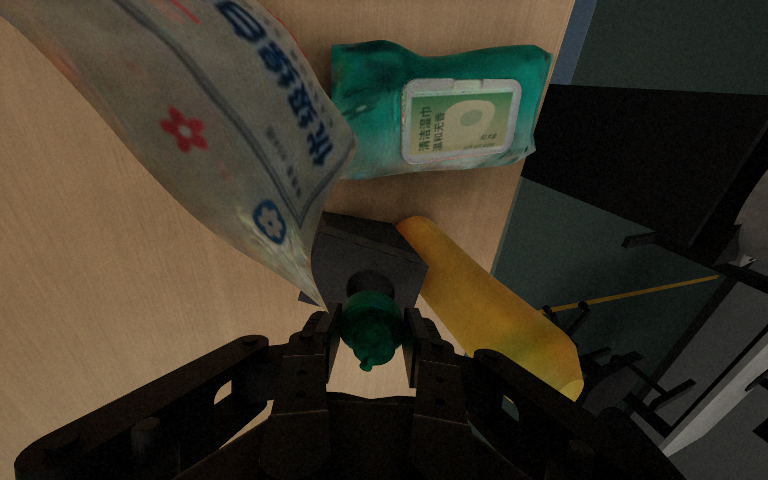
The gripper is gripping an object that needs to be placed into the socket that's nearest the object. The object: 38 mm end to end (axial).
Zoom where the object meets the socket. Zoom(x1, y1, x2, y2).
zoom(310, 220, 440, 350)
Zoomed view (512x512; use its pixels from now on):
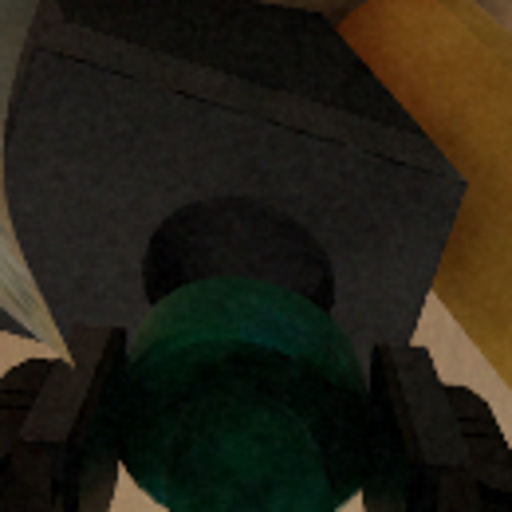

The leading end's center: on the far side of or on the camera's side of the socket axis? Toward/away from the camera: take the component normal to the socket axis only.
Camera's side

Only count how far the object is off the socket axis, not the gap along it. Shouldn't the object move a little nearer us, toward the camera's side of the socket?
No

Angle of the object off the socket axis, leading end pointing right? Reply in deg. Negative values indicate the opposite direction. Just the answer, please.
0
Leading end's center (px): (247, 376)
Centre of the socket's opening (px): (239, 279)
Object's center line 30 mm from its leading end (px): (249, 477)
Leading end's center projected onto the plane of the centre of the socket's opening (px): (243, 258)
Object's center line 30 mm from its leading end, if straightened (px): (250, 475)
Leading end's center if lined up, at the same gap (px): (242, 402)
